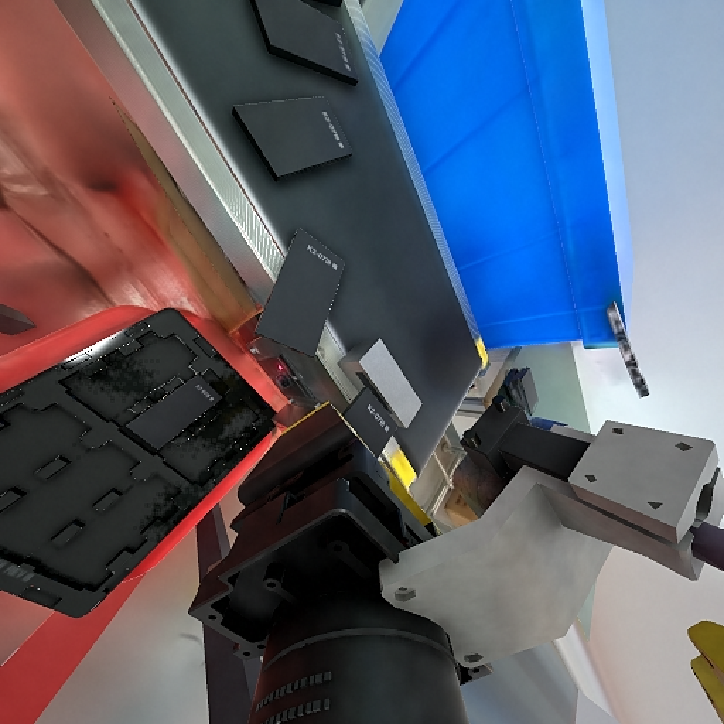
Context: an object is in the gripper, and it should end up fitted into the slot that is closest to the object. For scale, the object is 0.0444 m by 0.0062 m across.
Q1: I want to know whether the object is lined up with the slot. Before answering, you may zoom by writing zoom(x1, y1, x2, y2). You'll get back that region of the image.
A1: zoom(310, 300, 460, 450)
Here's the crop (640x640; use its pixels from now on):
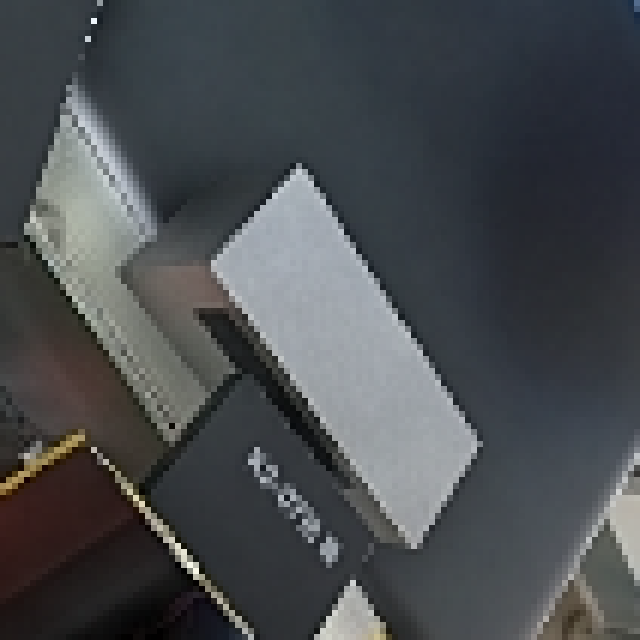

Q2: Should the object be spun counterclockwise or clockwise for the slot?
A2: Clockwise

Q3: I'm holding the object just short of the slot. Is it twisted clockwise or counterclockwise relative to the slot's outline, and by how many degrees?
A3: Counterclockwise, 6 degrees.

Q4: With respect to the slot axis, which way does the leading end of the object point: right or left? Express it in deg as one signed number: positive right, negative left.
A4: -1

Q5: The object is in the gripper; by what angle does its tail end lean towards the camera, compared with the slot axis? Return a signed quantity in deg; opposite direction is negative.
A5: 4

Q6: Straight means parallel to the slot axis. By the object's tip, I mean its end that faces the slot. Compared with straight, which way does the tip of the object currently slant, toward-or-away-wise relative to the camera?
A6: Away from the camera

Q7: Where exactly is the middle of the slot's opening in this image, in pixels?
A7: (276,402)

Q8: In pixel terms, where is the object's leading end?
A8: (305,456)

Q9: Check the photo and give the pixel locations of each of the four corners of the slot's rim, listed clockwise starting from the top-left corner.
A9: (192,310), (226,309), (357,490), (320,483)

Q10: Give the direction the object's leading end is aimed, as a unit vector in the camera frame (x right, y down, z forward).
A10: [0.56, -0.62, 0.55]

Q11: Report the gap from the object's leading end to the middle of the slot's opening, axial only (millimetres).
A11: 5.5

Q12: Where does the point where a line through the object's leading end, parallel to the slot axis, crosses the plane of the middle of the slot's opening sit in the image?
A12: (320,435)
